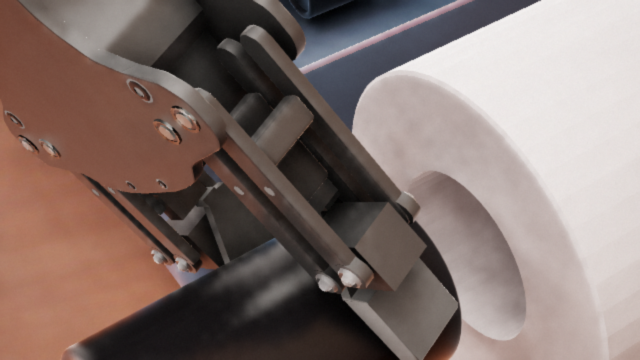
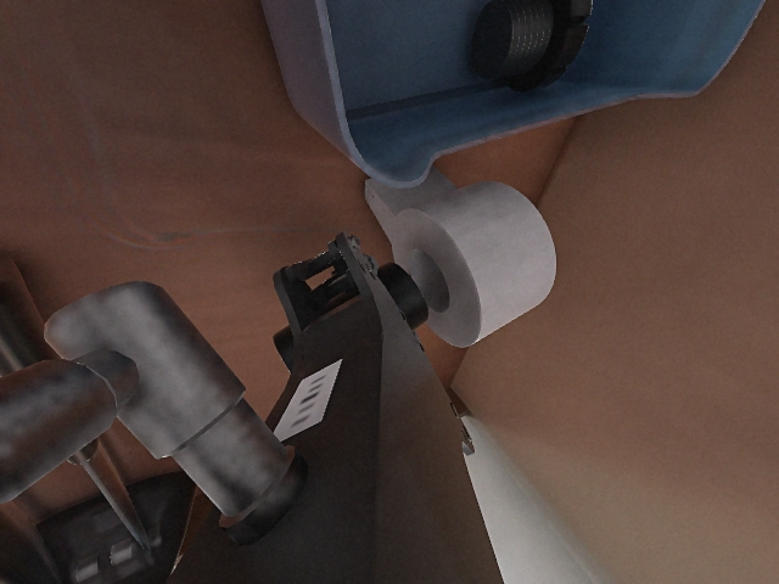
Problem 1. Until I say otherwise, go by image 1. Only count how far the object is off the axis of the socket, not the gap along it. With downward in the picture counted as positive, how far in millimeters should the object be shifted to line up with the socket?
+2.9 mm
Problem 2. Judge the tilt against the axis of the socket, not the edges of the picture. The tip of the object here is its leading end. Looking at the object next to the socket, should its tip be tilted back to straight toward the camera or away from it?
Its tip should be tilted back toward the camera.
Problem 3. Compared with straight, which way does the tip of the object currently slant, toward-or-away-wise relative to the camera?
Away from the camera
